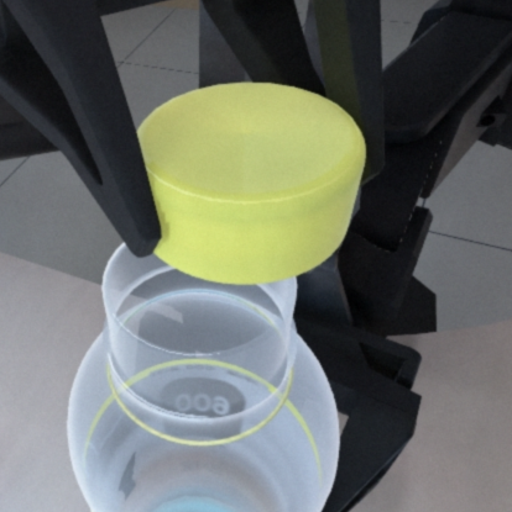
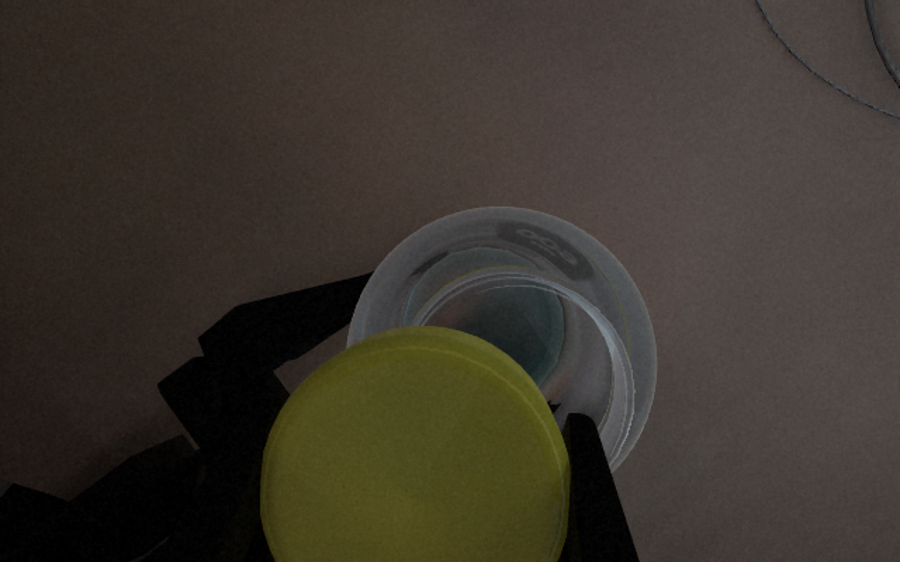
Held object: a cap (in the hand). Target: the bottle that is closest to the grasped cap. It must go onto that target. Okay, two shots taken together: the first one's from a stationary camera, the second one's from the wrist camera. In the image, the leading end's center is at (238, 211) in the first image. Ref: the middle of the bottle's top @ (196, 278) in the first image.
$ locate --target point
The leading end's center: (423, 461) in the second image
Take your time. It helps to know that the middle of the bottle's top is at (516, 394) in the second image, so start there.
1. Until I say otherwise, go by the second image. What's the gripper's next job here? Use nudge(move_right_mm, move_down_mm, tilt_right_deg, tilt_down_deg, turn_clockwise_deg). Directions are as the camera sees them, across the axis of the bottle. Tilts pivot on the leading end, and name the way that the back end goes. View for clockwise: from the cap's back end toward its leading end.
nudge(14.3, -9.8, 1, -2, 0)
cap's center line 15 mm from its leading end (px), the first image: (242, 148)
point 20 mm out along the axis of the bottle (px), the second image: (525, 415)
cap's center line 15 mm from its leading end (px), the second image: (414, 490)
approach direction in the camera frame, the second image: [0.03, 0.01, 1.00]
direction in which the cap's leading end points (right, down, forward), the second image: [0.04, -0.02, 1.00]
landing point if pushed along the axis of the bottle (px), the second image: (425, 456)
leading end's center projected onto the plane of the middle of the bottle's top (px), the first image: (236, 224)
